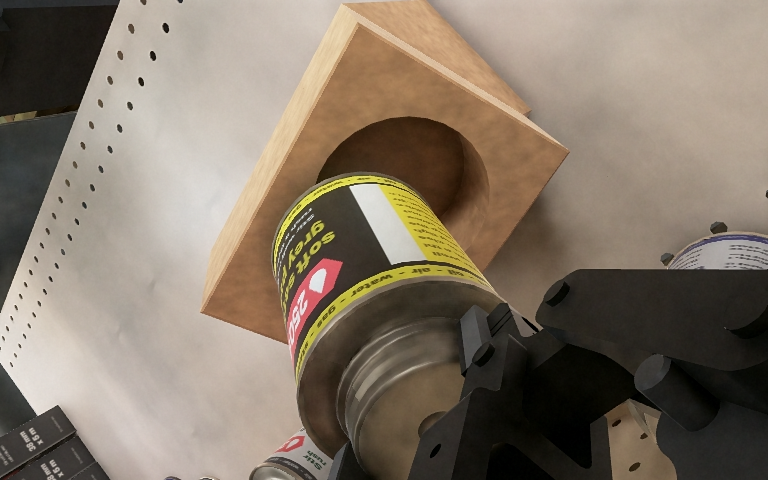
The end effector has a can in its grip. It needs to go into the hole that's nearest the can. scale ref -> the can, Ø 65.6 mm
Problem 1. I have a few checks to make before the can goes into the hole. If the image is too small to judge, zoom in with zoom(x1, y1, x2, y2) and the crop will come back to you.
zoom(100, 0, 560, 460)
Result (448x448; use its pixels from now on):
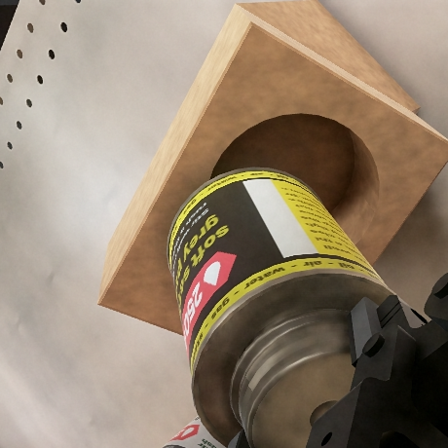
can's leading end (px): (250, 245)
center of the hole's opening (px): (294, 199)
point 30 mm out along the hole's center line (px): (310, 234)
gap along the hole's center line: 6 mm
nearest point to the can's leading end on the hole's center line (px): (297, 205)
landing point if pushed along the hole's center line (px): (248, 238)
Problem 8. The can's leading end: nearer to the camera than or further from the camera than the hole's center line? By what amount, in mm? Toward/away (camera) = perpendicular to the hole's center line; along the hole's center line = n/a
9 mm further
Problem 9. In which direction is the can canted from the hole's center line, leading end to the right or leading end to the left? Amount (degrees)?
4.8° left
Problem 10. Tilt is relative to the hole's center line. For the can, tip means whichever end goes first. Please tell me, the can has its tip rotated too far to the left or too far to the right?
Too far to the left.
